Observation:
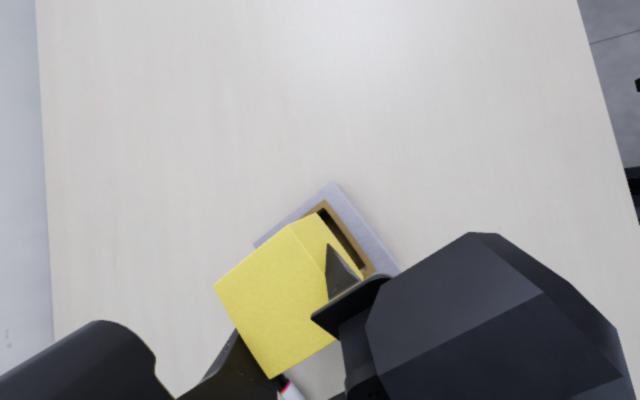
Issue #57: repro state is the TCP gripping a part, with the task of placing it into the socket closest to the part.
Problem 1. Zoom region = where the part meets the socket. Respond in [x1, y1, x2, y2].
[250, 170, 460, 380]
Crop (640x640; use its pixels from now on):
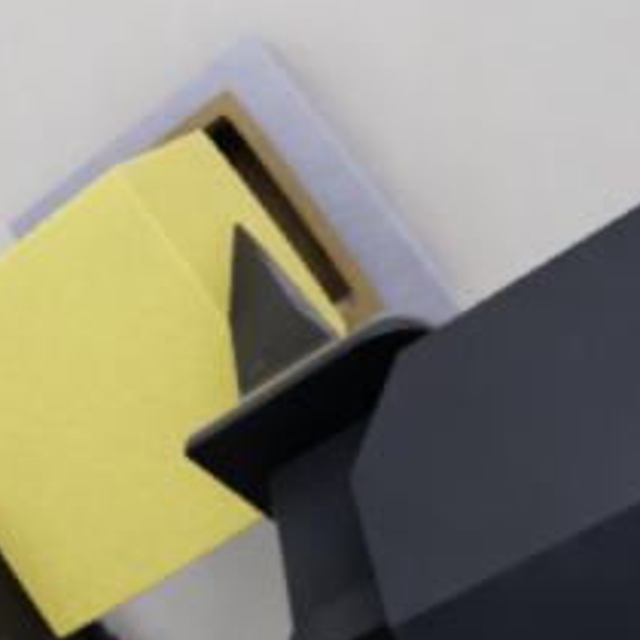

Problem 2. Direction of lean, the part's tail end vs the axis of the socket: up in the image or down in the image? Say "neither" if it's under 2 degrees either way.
down

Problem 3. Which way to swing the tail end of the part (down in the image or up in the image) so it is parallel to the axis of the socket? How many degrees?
6 degrees up

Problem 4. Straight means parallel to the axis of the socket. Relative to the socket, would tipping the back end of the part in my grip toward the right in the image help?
No

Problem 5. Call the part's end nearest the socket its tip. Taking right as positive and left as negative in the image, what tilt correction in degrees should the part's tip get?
2°

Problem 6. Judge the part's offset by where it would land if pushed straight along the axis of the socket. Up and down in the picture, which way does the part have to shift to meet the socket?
Up

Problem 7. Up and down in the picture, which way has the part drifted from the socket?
Down

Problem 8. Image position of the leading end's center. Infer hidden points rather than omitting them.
[181, 291]

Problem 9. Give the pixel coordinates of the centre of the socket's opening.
[202, 268]

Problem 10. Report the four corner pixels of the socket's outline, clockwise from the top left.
[60, 239], [225, 111], [363, 301], [179, 425]

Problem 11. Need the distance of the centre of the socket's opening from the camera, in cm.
19.1 cm

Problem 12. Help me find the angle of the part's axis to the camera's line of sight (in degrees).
26

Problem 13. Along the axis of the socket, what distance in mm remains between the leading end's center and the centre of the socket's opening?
15 mm

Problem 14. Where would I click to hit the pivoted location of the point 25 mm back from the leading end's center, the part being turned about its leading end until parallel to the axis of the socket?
[146, 320]

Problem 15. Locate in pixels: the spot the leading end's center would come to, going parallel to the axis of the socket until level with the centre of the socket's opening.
[197, 278]

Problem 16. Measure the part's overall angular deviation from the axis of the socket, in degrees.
6
